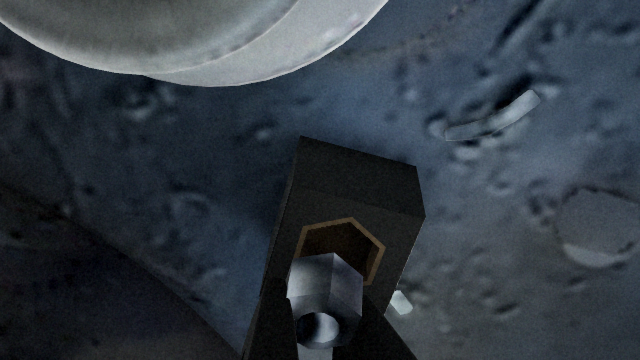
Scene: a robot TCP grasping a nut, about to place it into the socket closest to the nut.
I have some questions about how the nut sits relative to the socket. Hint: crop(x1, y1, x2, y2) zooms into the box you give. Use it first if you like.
crop(230, 180, 410, 360)
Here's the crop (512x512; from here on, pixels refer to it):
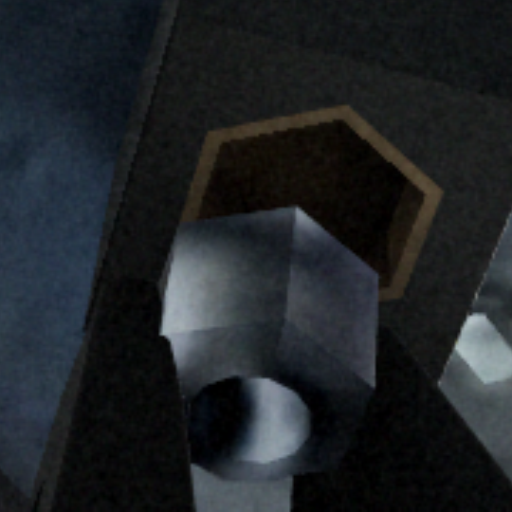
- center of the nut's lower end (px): (263, 289)
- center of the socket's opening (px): (307, 216)
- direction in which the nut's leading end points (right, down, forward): [0.08, -0.57, 0.82]
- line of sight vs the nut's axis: 44°
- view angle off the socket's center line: 36°
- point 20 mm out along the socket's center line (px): (301, 391)
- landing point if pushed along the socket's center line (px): (268, 217)
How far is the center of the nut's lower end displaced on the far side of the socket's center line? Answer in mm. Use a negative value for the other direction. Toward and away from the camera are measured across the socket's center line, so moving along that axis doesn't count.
0.2
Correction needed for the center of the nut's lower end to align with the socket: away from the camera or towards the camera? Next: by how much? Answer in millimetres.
0.2 mm towards
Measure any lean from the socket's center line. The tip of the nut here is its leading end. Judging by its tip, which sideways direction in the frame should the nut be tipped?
Left
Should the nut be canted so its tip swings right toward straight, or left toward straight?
Left
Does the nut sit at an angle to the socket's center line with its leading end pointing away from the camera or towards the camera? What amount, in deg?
6° towards
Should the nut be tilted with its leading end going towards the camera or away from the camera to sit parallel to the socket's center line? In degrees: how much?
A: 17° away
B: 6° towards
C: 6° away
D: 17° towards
C
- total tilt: 7°
